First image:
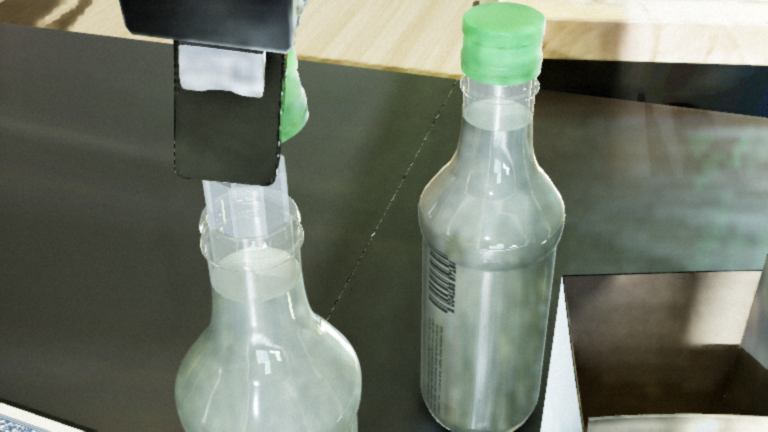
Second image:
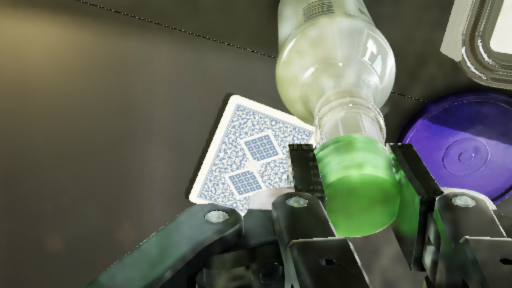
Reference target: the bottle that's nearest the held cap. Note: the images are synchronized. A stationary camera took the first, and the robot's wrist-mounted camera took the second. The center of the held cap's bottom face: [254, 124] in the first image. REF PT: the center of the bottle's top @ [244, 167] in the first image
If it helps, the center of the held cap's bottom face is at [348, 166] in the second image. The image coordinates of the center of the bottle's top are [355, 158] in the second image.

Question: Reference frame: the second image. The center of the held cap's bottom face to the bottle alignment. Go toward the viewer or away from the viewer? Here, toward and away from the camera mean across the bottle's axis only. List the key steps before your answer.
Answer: The second image: leading end at [348, 166], bottle at [355, 158]
The first image: leading end at [254, 124], bottle at [244, 167]
Let g be the gap along the axis, d the offset away from the second image's camera, and s the offset to the right in the second image
s ≈ -2.7 mm
In the second image it looks 1.9 mm out along the axis: 0.54 g + 0.84 d + 0.01 s = 1.9
In the first image it looks 9.6 mm out along the axis: 0.86 g - 0.04 d - 0.51 s = 9.6
Solving: g = 9.4 mm, d = -3.7 mm
Answer: Away

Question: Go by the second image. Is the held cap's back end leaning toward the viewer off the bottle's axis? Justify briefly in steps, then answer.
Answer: Leading end at [348, 166]
10 mm back along its center line: [353, 189]
If it were straight, that would be at [352, 185]
The difference has a component of 4.0 px away from the viewer
At about 2.86 px/mm, that's 4.0 / 2.86 = 1.4 mm
Its back end leans asin(1.4 / 10) = 8° that way, so its leading end points toward the viewer
Answer: No

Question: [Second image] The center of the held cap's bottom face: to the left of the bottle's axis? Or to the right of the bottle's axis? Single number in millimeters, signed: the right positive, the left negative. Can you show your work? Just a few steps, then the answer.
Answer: Leading end at [348, 166], bottle at [355, 158]
Gap along the axis ≈ 9.4 mm
Pushed straight on, it lands at [345, 150]
Its miss has a component of 8.5 px to the left
Scale that way ≈ 3.19 px/mm
Offset = 8.5 / 3.19 = 2.7 mm
Answer: -2.7
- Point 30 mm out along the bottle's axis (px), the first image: [230, 46]
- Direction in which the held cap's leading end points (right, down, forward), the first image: [0.15, 0.80, 0.58]
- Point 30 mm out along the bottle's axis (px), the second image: [369, 216]
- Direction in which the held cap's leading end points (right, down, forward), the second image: [0.00, -0.61, 0.79]
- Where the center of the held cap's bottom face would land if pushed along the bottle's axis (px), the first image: [258, 159]

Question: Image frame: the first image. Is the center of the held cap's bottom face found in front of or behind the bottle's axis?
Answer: Behind
